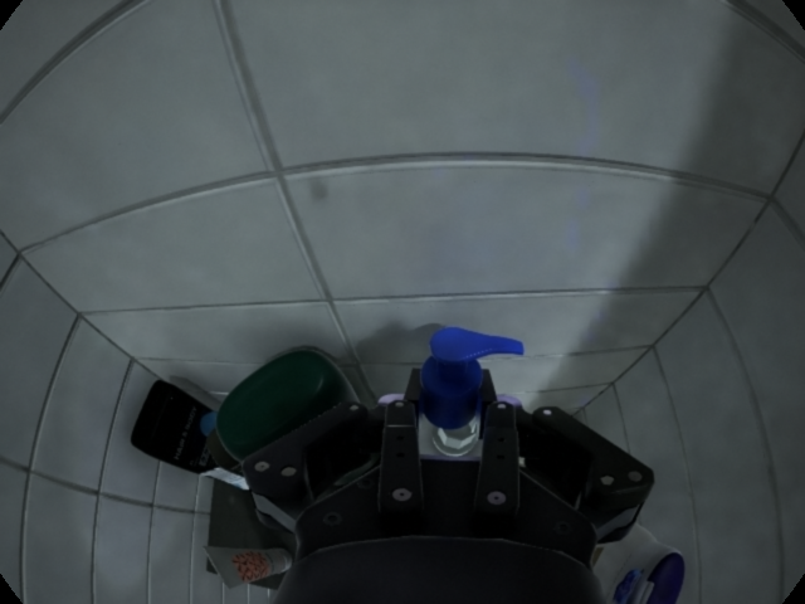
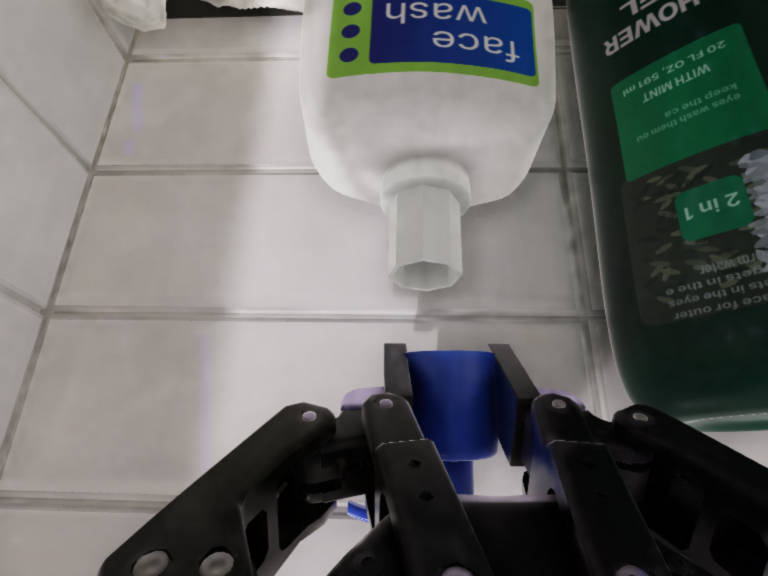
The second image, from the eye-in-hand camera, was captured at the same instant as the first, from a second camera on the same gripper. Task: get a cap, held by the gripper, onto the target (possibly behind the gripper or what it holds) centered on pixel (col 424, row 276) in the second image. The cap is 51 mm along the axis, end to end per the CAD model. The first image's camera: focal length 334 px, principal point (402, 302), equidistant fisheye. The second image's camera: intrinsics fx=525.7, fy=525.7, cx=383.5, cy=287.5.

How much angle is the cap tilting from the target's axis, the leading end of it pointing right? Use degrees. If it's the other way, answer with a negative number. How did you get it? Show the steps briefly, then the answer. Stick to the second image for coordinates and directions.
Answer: Leading end at (447, 353)
30 mm back along its center line: (449, 451)
If it were straight, that would be at (450, 451)
The difference has a component of 0.4 px right
At about 3.32 px/mm, that's 0.4 / 3.32 = 0.1 mm
Its back end leans asin(0.1 / 30) = 0° that way
So: 0
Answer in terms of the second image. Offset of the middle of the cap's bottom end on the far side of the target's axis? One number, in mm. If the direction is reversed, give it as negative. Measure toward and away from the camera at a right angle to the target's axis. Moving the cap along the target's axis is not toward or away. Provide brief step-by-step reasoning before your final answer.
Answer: The second image: leading end at (447, 353), target at (424, 276)
The first image: leading end at (449, 405), target at (459, 421)
Let g be the gap along the axis, d the offset away from the second image's camera, and s the offset to the right in the second image
s ≈ 7.2 mm
In the second image it looks 24.9 mm out along the axis: 0.9 g + 0.43 d - 0.01 s = 24.9
In the first image it looks 6.8 mm out along the axis: 0.27 g + 0.89 d - 0.38 s = 6.8
Solving: g = 26.5 mm, d = 2.7 mm
So: 2.7
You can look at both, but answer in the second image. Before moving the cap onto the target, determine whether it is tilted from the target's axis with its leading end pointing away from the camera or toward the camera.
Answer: toward
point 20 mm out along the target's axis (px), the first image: (462, 412)
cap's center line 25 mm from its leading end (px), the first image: (451, 378)
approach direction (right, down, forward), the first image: [0.07, 0.58, 0.81]
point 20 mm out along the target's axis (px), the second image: (425, 332)
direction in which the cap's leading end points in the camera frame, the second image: [0.00, -0.98, 0.19]
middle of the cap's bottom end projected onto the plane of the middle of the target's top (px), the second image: (446, 279)
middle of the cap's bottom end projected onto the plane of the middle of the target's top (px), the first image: (447, 417)
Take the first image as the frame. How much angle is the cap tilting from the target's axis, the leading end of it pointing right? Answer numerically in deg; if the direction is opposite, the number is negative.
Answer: 5
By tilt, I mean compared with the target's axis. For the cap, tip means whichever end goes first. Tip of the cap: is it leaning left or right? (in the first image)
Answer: Right.
